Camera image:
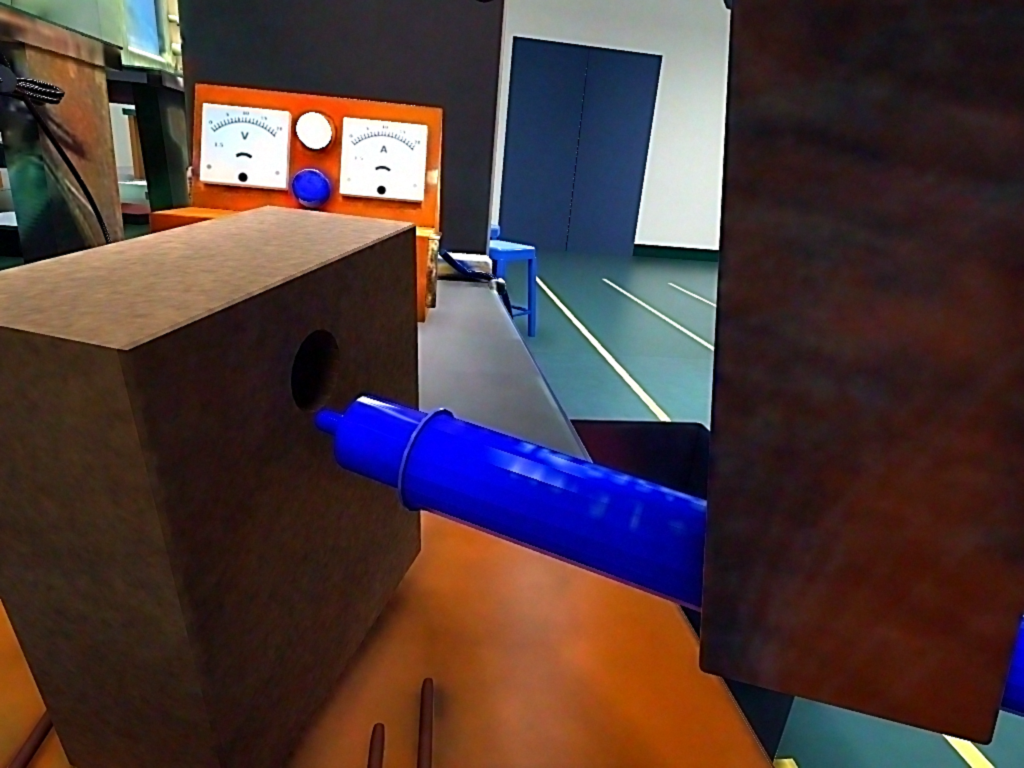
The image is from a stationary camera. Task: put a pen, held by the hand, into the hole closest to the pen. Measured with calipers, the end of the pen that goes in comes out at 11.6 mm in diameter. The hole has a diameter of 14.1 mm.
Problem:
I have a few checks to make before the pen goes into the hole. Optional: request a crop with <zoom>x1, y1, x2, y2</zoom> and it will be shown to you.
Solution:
<zoom>120, 180, 600, 660</zoom>
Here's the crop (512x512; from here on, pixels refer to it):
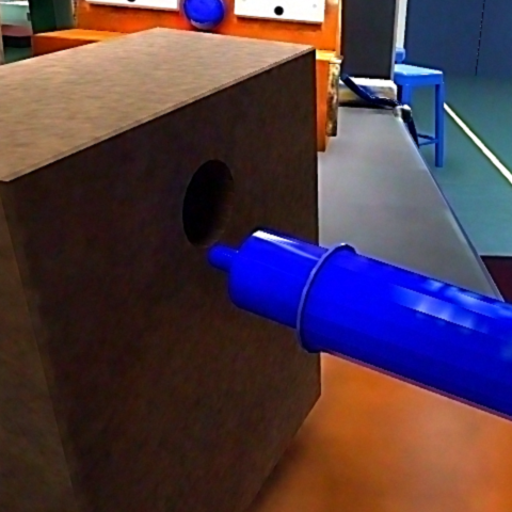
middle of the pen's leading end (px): (210, 253)
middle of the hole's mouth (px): (210, 204)
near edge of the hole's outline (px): (184, 197)
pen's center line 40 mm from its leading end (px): (464, 341)
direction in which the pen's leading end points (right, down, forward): [-0.90, -0.25, 0.34]
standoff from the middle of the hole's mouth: 4.8 mm
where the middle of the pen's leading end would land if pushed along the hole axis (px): (182, 247)
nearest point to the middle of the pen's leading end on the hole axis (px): (237, 209)
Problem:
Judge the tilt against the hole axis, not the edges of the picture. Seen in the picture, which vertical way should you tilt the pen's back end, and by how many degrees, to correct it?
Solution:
Up, 6°
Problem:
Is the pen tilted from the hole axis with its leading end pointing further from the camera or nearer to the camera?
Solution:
further
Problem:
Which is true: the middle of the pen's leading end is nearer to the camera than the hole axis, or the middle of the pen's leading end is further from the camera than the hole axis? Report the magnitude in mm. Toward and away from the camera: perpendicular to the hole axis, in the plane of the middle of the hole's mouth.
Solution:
nearer, 4.9 mm
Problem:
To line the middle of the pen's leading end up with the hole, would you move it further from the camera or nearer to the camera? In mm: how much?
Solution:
further, 4.9 mm
